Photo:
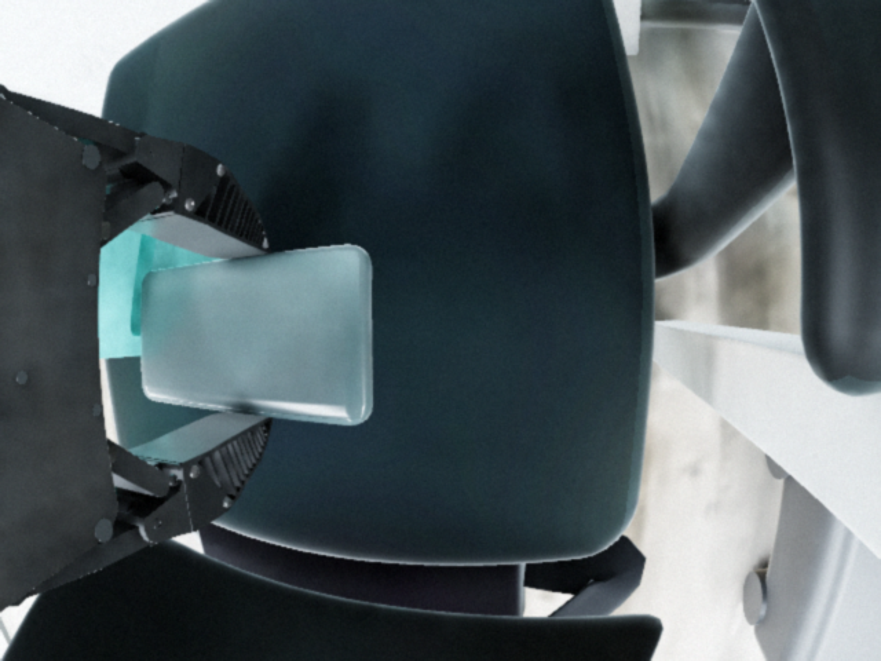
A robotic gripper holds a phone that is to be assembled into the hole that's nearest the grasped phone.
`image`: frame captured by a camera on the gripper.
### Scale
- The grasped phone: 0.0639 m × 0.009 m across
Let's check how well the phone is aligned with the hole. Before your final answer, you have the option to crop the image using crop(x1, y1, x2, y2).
crop(110, 120, 500, 510)
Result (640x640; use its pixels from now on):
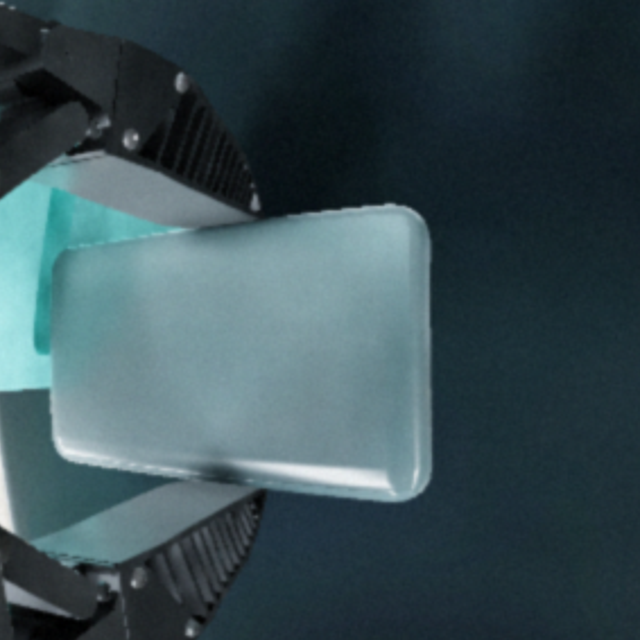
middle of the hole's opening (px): x=54, y=251
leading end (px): x=55, y=354
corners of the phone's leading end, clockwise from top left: x=49, y=261, x=64, y=263, x=66, y=445, x=51, y=447
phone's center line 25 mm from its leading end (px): x=103, y=354
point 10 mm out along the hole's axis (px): x=71, y=255
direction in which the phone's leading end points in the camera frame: [-0.96, 0.01, 0.28]
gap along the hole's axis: 7.7 mm
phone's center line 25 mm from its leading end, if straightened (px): x=101, y=372
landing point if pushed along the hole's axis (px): x=43, y=349
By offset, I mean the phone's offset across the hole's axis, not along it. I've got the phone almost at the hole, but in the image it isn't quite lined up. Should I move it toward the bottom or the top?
top
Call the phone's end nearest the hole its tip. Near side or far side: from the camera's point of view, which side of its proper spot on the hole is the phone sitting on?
Far side
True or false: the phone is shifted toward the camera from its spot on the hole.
False
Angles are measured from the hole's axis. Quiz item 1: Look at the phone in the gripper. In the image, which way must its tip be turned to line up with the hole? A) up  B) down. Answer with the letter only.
A
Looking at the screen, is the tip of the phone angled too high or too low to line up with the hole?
Too low
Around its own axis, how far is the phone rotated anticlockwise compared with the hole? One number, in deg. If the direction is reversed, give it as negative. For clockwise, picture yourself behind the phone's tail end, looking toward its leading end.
-2
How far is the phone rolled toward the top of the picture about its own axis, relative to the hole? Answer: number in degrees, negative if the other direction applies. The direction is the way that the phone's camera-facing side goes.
2
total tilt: 12°
